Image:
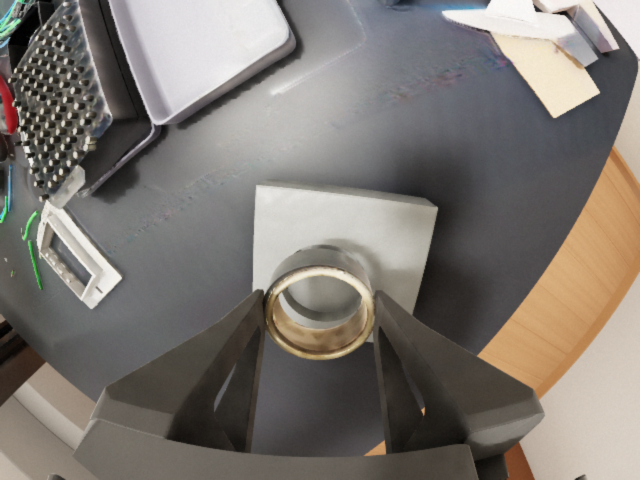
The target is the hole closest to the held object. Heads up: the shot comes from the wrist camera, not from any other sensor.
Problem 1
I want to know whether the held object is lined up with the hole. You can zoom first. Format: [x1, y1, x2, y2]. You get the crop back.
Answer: [190, 160, 410, 380]
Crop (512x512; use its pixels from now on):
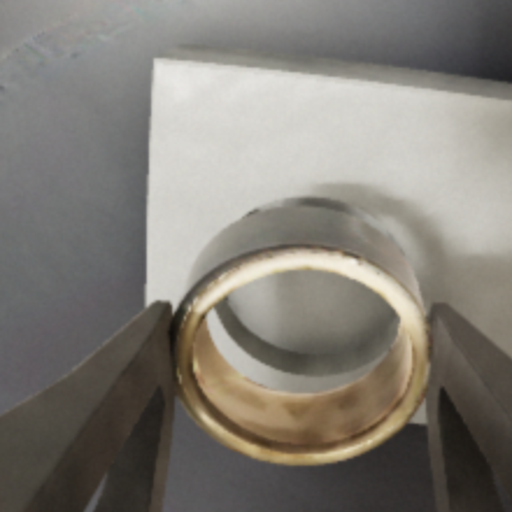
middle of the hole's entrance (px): (310, 292)
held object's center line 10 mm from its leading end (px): (301, 345)
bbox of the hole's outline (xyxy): [209, 197, 412, 375]
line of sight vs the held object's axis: 30°
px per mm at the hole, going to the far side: 3.8
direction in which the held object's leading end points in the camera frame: [0.00, -0.33, 0.94]
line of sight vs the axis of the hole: 28°
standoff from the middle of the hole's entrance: 28.7 mm
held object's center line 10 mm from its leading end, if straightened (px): (297, 344)
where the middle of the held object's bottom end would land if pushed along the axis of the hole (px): (312, 254)
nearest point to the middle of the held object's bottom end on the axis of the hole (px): (300, 359)

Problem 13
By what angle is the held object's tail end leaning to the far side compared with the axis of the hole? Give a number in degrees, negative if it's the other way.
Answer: 0

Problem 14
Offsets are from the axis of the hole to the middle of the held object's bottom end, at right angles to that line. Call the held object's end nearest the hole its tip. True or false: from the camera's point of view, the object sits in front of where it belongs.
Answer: True

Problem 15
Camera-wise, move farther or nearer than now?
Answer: Farther

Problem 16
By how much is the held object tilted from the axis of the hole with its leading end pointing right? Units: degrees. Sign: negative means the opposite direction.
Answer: -5

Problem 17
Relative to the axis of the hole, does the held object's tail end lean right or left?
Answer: right
